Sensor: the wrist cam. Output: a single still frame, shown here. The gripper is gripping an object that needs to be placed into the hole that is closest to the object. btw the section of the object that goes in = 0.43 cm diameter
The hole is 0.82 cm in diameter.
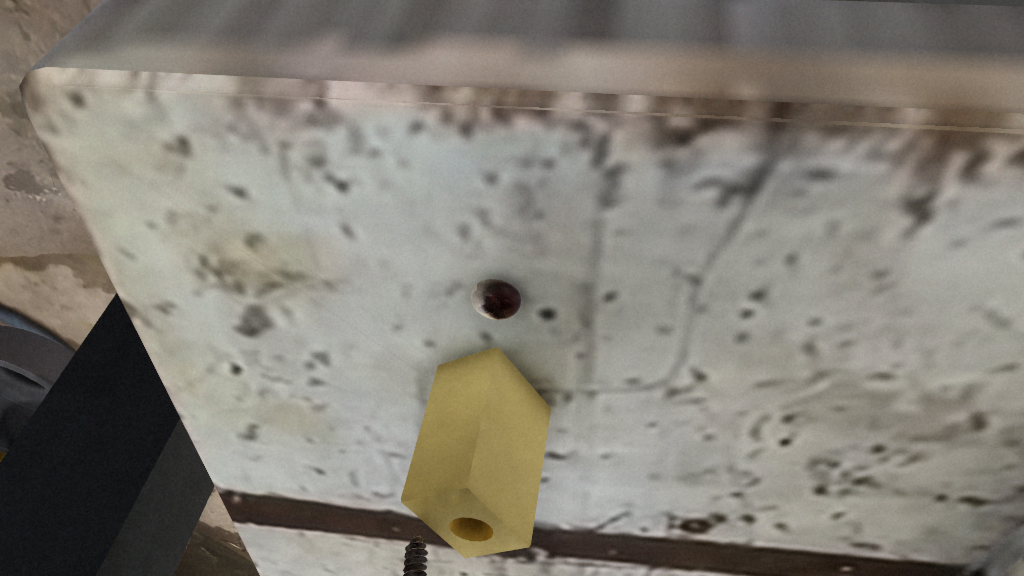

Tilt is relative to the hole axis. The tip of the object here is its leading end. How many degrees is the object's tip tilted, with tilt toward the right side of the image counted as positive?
-9°
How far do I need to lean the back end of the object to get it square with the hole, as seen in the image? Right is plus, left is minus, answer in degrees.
-9°
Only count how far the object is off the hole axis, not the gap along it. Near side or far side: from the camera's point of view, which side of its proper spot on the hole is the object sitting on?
Far side
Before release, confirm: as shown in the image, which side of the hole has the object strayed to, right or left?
Left
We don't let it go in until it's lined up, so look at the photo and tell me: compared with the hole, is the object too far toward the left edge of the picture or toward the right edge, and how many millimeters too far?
Toward the left edge, 9.6 mm
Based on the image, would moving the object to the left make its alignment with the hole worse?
Yes
